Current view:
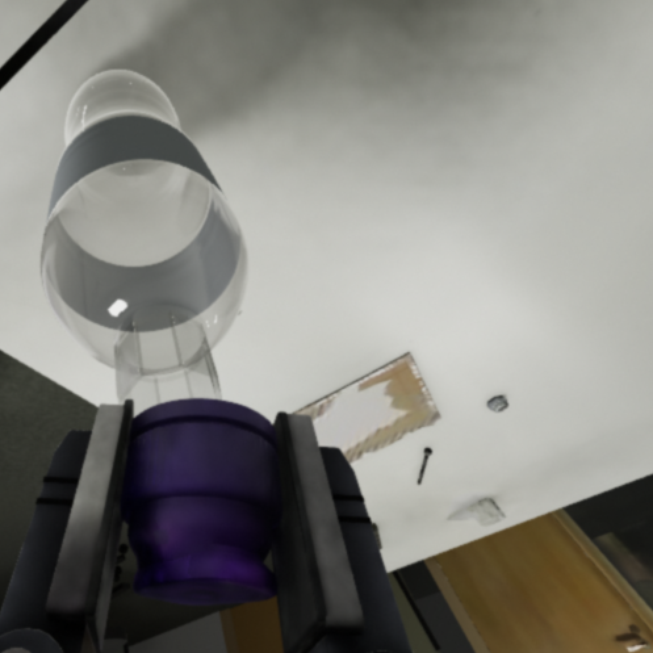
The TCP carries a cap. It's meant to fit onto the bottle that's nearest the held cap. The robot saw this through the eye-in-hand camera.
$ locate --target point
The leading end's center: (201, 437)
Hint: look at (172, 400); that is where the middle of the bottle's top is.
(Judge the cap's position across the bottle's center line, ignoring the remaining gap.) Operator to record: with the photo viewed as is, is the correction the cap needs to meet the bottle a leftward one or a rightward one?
Leftward
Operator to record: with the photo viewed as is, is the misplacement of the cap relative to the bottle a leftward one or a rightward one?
Rightward
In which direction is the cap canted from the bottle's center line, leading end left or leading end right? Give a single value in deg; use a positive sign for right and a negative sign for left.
+13
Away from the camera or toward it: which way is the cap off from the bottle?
toward
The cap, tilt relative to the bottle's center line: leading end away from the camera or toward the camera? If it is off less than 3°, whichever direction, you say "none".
Toward
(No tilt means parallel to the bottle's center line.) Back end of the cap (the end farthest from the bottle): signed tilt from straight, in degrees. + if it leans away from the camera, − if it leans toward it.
4°
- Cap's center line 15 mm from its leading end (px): (200, 510)
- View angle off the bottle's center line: 52°
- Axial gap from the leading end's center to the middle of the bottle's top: 15.1 mm
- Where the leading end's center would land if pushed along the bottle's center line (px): (189, 384)
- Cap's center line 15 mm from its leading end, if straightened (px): (217, 506)
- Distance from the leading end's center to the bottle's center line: 6.7 mm
